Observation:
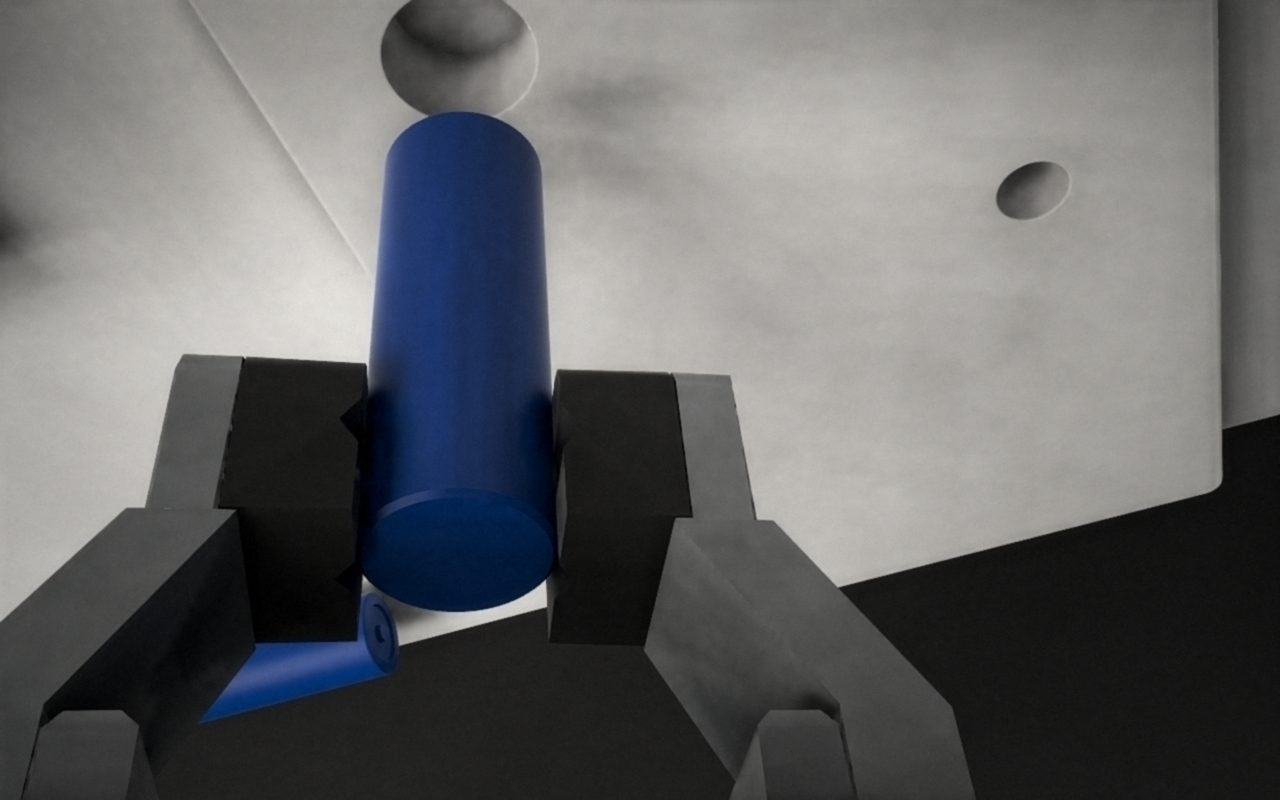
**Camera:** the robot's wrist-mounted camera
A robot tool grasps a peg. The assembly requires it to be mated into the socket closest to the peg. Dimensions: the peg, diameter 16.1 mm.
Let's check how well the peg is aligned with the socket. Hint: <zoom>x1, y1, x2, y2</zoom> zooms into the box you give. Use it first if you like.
<zoom>150, 0, 910, 760</zoom>
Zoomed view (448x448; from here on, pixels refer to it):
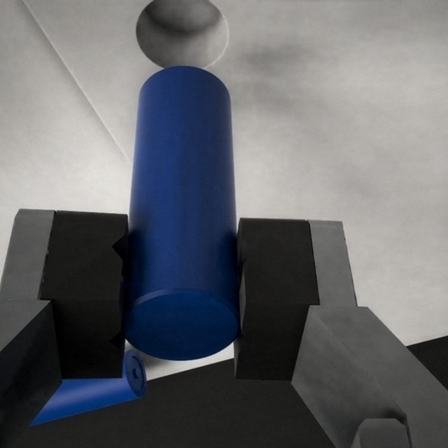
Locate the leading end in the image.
[184, 102]
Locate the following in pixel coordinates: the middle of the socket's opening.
[182, 34]
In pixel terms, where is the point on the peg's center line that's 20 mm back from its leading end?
[183, 180]
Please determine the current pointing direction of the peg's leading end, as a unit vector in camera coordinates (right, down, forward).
[-0.08, -0.73, 0.68]
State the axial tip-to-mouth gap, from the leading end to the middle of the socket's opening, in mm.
16.1
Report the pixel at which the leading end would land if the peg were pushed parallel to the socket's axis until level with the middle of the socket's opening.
[185, 49]
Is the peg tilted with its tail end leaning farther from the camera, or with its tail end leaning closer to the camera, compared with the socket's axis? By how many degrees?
0°
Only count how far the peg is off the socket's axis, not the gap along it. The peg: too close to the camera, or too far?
Too far
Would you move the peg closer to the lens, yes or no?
Yes
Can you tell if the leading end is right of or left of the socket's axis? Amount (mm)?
0.4 mm right
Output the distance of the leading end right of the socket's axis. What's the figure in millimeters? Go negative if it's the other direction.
0.4
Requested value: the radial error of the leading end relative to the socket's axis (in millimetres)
3.3
